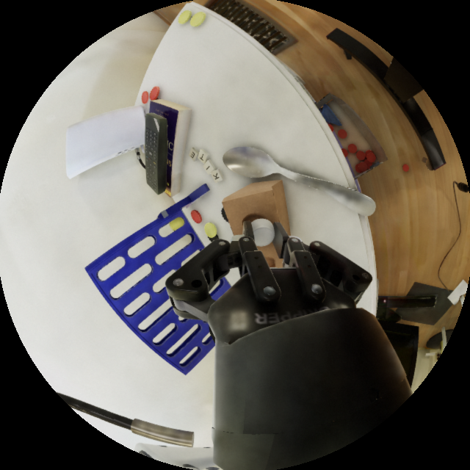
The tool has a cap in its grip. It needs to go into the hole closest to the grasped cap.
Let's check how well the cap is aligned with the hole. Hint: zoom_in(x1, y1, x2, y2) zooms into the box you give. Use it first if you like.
zoom_in(200, 200, 300, 300)
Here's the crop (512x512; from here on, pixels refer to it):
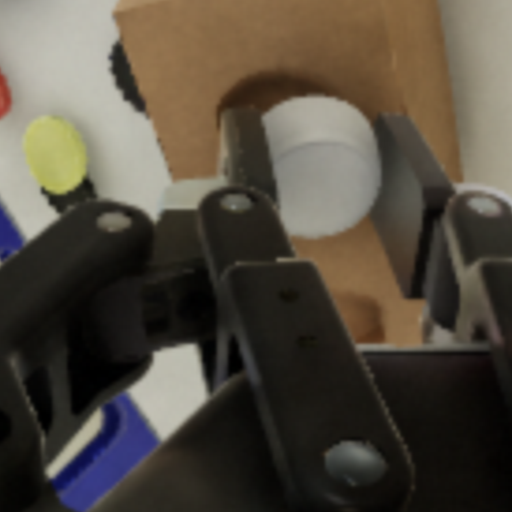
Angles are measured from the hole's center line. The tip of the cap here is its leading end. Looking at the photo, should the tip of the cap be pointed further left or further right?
It should be pointed further right.
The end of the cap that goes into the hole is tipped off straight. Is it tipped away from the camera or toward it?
toward
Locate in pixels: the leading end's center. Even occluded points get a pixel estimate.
[309, 152]
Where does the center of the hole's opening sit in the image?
[280, 130]
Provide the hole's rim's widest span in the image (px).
135
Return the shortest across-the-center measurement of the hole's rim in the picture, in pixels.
118
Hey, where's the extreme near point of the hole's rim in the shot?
[278, 69]
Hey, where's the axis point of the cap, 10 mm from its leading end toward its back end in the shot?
[316, 181]
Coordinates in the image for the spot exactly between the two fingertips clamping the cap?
[312, 155]
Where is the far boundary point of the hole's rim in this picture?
[282, 187]
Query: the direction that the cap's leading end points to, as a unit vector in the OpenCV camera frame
[-0.01, -0.60, 0.80]
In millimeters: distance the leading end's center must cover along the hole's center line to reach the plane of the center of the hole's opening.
11.6 mm
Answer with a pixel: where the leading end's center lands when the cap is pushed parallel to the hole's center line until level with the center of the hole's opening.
[308, 126]
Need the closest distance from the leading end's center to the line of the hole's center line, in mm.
6.3
